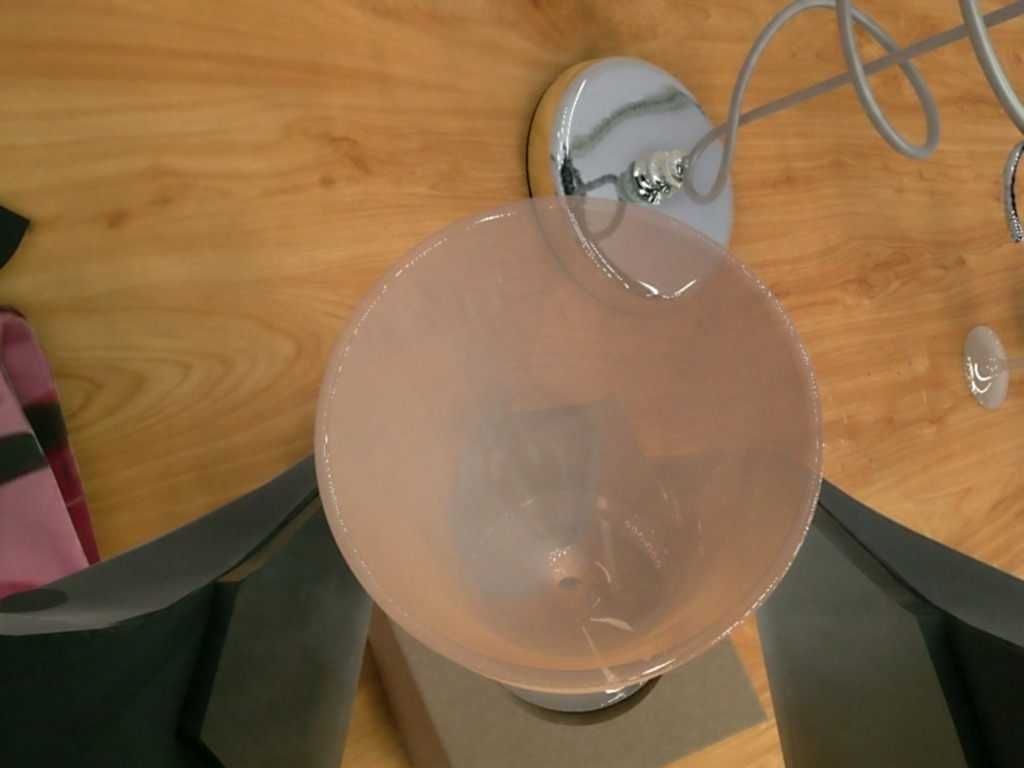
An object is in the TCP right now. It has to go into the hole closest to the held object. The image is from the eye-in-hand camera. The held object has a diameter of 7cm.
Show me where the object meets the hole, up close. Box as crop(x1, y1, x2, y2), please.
crop(240, 178, 830, 768)
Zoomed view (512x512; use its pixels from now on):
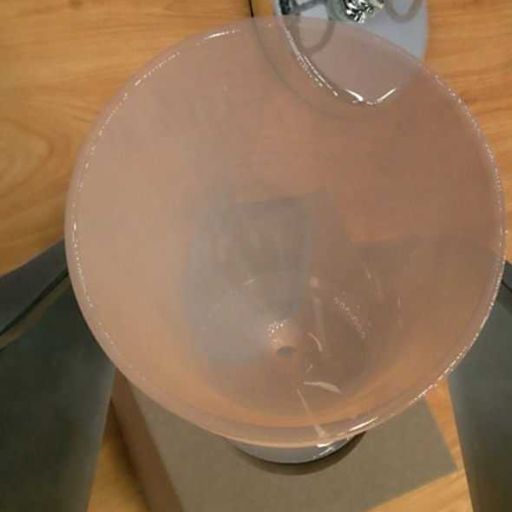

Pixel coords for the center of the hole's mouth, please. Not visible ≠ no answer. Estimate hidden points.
(290, 386)

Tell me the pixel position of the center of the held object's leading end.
(287, 363)

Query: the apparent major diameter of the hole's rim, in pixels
177 px

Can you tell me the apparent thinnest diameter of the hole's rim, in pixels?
171 px

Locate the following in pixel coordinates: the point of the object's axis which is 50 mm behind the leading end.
(286, 348)

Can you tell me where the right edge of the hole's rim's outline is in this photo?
(377, 387)

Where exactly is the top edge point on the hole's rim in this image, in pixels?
(289, 299)

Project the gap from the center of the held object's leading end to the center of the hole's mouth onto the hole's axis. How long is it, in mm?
Hard to tell from nearly end-on: probably 25 to 59 mm. A side view would help.

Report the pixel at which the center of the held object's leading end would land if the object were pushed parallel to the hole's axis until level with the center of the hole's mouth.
(286, 353)

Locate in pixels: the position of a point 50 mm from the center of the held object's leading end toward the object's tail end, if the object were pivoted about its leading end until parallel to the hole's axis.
(288, 386)

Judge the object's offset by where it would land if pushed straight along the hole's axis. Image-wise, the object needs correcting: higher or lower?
Lower

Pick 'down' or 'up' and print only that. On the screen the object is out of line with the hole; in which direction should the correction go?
down

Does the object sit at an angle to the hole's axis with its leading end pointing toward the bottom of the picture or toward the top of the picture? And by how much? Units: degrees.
Down, 13 deg

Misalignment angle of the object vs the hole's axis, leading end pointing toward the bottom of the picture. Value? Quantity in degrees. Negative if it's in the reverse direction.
13

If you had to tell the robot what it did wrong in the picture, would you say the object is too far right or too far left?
I'd say it's too far left.

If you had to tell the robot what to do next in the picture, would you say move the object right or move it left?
I'd say move it right.

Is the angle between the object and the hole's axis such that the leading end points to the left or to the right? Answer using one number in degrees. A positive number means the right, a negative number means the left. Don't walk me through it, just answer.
1
